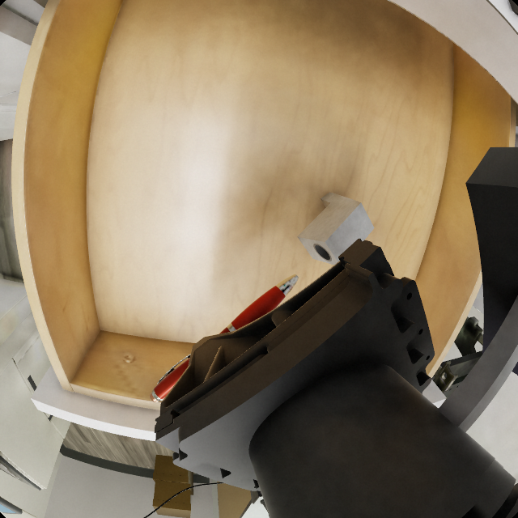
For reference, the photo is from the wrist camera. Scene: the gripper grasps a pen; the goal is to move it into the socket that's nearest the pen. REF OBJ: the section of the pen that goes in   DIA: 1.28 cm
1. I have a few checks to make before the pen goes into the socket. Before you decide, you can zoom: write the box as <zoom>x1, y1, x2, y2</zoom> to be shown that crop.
<zoom>230, 230, 340, 340</zoom>
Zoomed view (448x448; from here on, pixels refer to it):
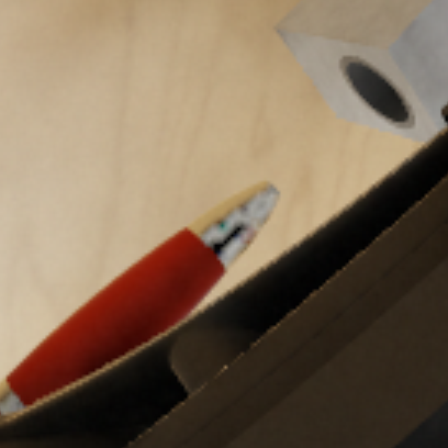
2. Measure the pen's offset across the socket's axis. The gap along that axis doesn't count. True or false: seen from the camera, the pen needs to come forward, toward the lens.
True
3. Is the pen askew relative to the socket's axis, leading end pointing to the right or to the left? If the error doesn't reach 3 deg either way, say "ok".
right
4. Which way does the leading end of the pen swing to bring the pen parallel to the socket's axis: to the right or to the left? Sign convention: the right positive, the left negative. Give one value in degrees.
-4
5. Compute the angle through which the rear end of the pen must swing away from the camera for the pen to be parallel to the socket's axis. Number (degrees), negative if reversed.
-1
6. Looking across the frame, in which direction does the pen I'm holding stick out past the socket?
To the left.
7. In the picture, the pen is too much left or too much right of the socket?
Too much left
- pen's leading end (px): [273, 187]
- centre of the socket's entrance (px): [377, 93]
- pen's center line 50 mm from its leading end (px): [43, 391]
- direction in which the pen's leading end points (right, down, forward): [0.75, -0.65, 0.14]
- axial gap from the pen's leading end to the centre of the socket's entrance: 23.3 mm
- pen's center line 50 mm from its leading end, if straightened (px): [56, 406]
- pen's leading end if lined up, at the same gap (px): [284, 191]
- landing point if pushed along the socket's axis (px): [365, 91]
